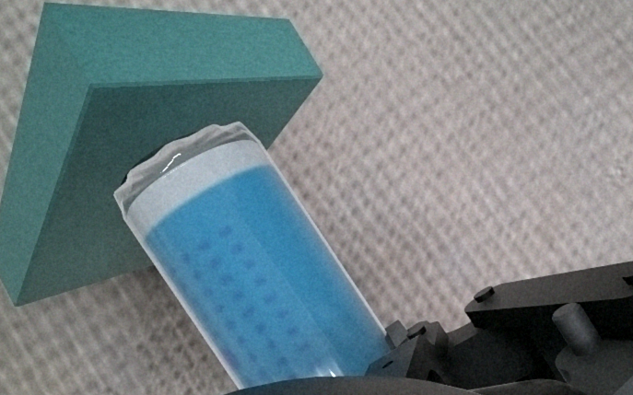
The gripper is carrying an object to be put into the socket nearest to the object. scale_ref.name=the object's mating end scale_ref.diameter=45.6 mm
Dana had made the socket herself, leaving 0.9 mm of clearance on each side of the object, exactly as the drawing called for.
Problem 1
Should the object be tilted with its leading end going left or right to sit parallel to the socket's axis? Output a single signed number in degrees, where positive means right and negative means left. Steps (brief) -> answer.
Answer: Leading end at [182, 162]
50 mm back along its center line: [275, 301]
If it were straight, that would be at [265, 305]
The difference has a component of 11.1 px right
At about 3.46 px/mm, that's 11.1 / 3.46 = 3.2 mm
Its rear end leans asin(3.2 / 50) = 4° that way, so its leading end points left
So: 4
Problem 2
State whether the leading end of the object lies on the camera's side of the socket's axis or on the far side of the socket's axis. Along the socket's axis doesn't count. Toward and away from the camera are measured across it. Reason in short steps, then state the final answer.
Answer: Leading end at [182, 162], socket at [188, 169]
Gap along the axis ≈ 8.6 mm
Pushed straight in, it lands at [169, 138]
Its miss has a component of 36.2 px towards the camera
Scale that way ≈ 1.42 px/mm
Offset = 36.2 / 1.42 = 25.5 mm
So: camera's side
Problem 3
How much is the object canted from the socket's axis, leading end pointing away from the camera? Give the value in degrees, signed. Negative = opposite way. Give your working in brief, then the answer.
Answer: If it were straight, the object would be seen about 65° from end-on
It's seen about 72° from end-on
Its rear end leans 72 - 65 = 7° away from the camera, so its leading end points towards the camera
So: -7
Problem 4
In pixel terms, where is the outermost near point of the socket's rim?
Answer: [171, 140]
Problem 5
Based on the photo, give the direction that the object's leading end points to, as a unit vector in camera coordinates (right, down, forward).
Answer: [-0.55, -0.84, -0.04]
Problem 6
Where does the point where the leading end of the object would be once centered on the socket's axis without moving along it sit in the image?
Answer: [200, 190]
